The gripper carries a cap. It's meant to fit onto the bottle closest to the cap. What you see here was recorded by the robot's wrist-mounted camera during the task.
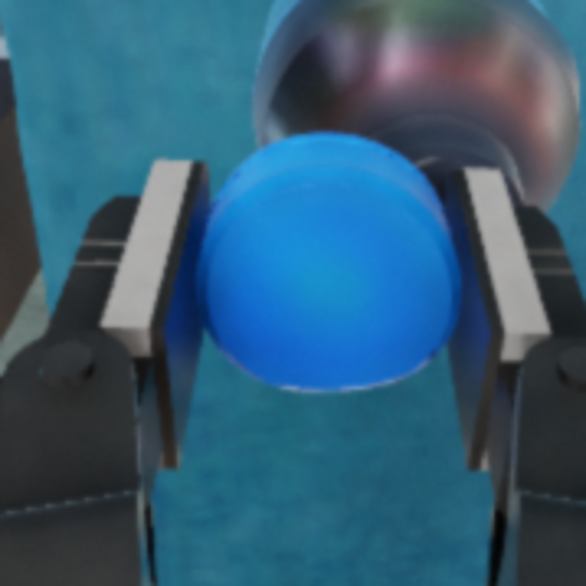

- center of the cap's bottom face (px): (328,249)
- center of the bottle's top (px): (437,238)
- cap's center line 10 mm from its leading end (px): (327,279)
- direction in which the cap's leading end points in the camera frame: [-0.06, -0.38, 0.92]
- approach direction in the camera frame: [-0.04, -0.50, 0.86]
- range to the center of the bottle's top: 13.6 cm
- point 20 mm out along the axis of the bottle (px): (450,317)
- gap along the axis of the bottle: 6 mm
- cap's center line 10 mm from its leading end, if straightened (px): (326,289)
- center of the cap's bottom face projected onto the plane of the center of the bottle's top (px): (329,226)
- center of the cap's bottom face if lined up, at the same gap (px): (440,260)
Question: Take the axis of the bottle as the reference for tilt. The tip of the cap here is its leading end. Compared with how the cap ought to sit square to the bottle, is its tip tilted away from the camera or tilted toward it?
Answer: Away from the camera
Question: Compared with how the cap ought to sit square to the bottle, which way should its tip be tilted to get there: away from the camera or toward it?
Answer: Toward it
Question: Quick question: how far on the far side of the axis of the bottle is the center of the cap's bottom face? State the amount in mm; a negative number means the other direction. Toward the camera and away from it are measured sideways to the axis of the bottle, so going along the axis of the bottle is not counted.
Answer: -3
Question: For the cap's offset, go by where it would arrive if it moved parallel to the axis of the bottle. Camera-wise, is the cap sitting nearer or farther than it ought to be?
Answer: nearer
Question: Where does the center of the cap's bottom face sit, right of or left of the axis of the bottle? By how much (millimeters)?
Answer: 16 mm left
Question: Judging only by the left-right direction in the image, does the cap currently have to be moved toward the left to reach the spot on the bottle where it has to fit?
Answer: No
